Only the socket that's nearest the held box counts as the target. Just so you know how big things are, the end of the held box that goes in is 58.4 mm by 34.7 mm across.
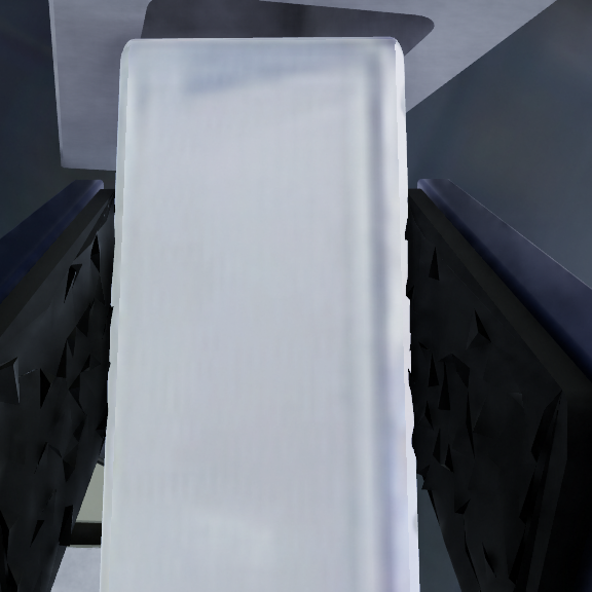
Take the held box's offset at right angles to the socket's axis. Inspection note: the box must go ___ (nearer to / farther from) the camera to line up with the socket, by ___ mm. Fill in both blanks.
Farther from, 2.3 mm

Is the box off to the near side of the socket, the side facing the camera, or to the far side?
near

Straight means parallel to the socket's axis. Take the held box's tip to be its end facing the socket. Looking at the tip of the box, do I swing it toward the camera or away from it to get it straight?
Toward

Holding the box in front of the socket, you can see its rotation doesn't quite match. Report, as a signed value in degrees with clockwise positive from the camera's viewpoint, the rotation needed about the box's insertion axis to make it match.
+14 degrees

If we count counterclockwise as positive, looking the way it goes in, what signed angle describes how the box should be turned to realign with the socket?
-14°

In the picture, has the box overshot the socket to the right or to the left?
It has overshot to the right.

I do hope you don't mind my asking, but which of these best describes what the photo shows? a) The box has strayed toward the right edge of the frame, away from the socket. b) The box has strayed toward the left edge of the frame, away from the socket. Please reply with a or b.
a

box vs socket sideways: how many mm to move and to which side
2.0 mm, left
